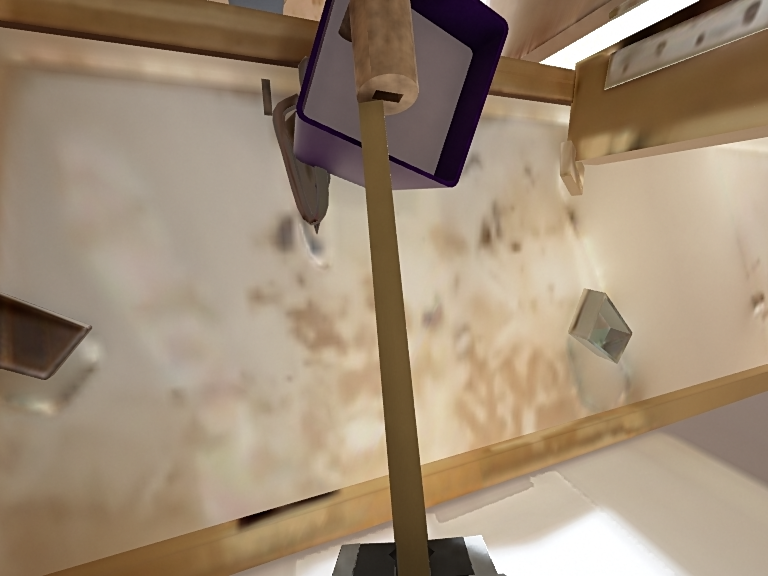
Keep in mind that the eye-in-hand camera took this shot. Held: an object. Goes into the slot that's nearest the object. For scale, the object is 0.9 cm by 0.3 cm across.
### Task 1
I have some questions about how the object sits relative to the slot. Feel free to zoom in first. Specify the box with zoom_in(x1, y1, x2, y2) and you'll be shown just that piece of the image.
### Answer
zoom_in(290, 60, 420, 190)
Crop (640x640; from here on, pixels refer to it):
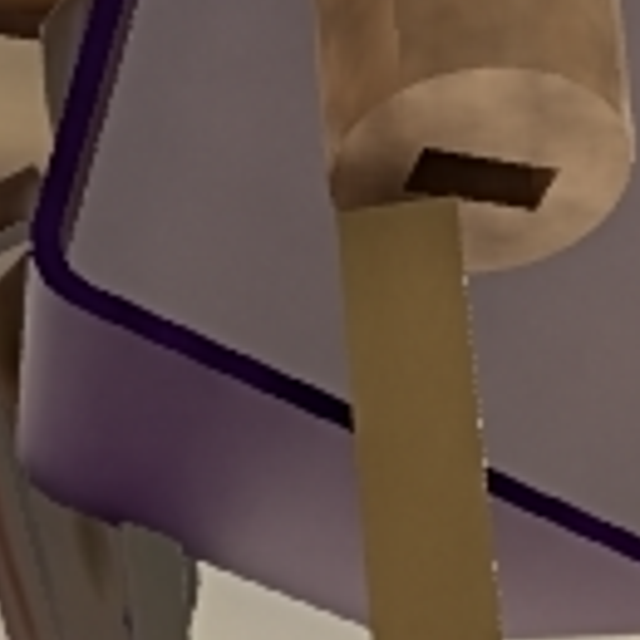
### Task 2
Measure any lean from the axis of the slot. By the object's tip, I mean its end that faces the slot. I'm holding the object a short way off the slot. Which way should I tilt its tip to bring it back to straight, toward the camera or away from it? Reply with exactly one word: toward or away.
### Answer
toward
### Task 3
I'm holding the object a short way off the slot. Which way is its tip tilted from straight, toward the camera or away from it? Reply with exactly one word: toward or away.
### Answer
away
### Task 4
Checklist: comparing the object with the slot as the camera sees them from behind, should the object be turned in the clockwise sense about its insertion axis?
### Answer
Yes
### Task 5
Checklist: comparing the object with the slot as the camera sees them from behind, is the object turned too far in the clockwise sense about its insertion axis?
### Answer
No
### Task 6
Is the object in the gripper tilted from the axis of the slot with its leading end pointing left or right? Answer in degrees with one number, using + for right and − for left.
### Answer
-1
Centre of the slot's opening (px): x=481, y=180
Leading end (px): x=398, y=219
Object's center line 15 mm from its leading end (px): x=414, y=393
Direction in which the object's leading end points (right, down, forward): [-0.09, -0.97, 0.23]
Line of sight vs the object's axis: 47°
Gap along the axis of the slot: 2.4 mm
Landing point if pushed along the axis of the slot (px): x=396, y=189
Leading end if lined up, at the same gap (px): x=484, y=210
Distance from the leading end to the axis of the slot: 6.4 mm
